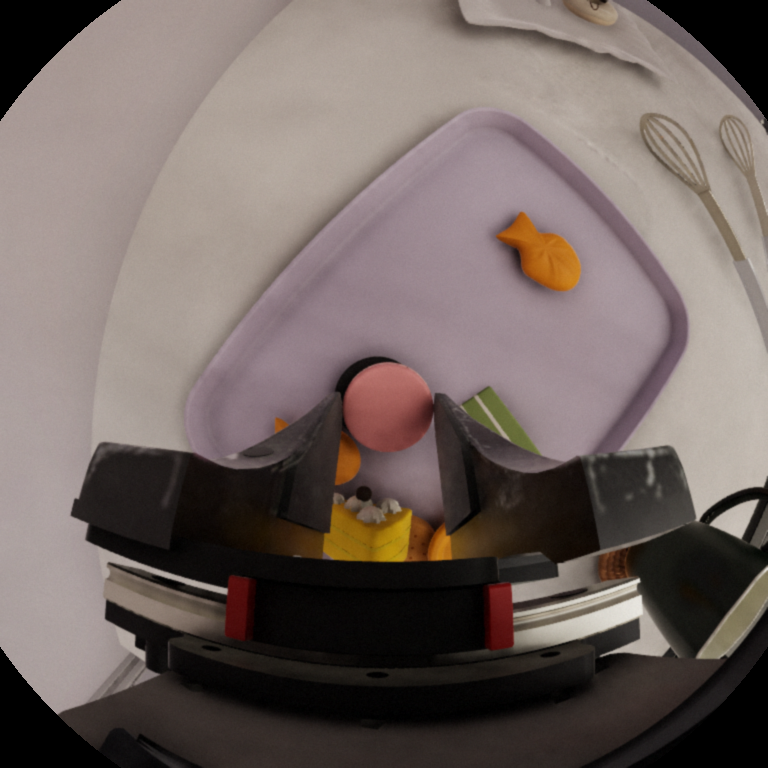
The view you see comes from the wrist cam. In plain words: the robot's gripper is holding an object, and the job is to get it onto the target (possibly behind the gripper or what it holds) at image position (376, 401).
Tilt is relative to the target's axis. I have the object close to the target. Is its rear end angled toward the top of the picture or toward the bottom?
Bottom

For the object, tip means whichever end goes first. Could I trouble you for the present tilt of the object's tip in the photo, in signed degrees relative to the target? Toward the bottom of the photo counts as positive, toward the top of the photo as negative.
-6°

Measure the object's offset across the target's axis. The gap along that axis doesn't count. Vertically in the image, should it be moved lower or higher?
Higher

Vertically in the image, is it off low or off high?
Low

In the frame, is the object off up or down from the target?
down

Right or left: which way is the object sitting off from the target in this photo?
right

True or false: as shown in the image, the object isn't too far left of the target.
True

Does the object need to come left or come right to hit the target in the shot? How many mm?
Left, 6.2 mm
